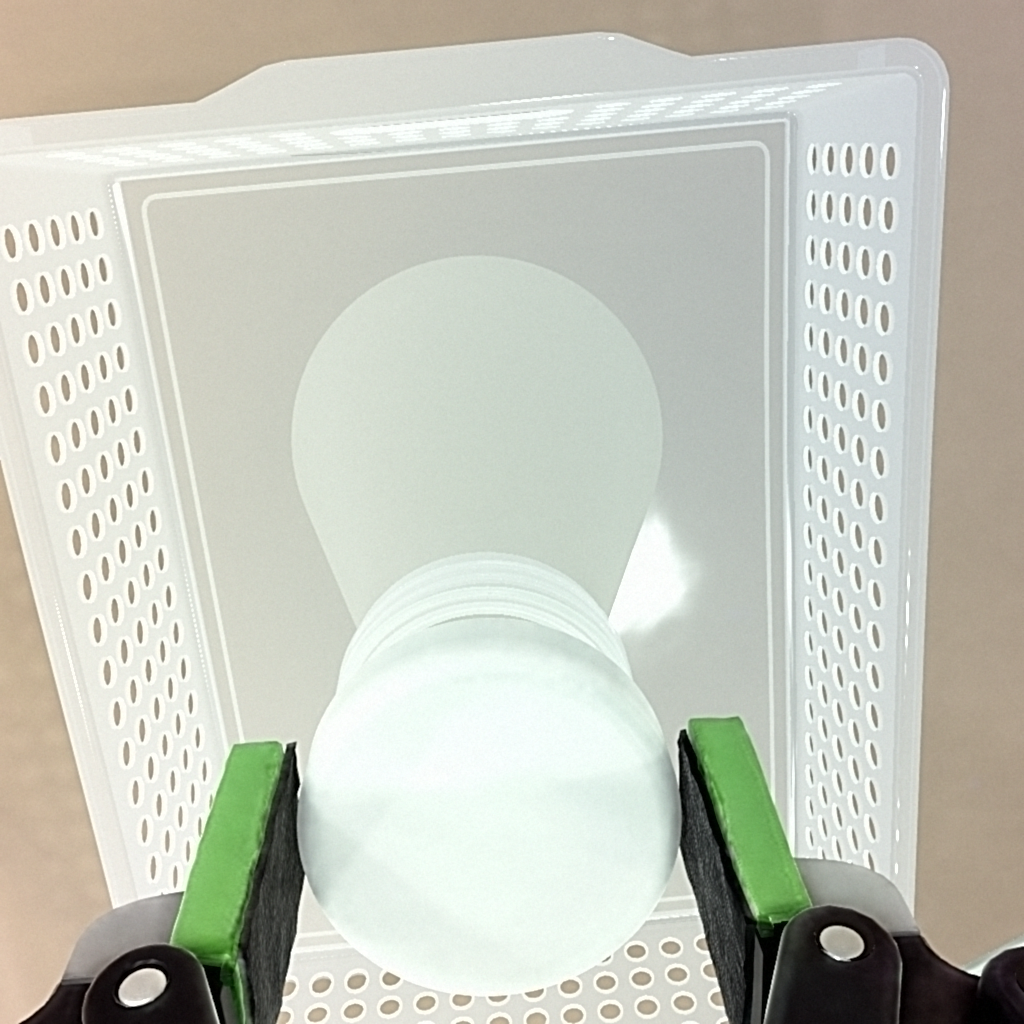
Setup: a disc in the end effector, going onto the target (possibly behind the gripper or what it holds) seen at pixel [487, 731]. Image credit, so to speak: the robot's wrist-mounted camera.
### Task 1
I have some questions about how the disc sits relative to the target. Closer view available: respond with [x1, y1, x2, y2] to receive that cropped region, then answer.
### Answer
[230, 440, 810, 1020]
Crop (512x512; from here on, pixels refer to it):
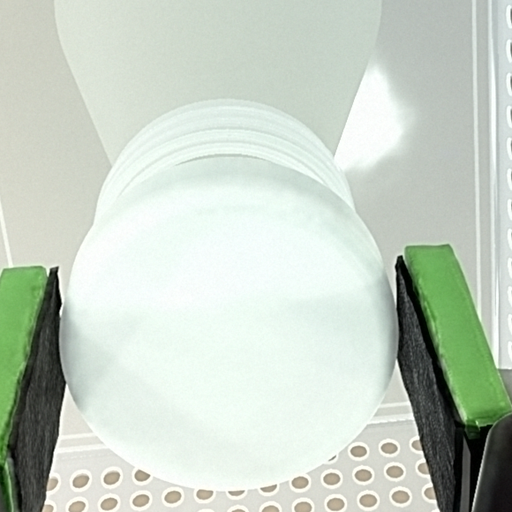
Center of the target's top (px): (226, 257)
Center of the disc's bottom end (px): (228, 304)
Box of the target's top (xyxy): [90, 132, 360, 371]
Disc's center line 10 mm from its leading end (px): (229, 336)
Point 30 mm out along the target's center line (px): (230, 369)
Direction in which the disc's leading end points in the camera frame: [-0.04, -0.26, 0.96]
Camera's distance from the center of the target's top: 16.6 cm
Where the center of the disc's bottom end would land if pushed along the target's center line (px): (228, 292)
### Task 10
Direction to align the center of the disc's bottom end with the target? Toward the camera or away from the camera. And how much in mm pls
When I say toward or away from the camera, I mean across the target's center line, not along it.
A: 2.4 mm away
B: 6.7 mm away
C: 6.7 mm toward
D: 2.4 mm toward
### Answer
C
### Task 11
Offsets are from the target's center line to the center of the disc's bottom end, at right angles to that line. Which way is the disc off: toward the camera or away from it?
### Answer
Away from the camera, 6.7 mm.
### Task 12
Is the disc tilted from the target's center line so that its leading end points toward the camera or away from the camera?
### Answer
Away
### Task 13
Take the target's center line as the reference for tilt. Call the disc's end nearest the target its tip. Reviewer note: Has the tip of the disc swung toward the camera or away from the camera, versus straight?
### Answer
The tip has swung 4° away from the camera.
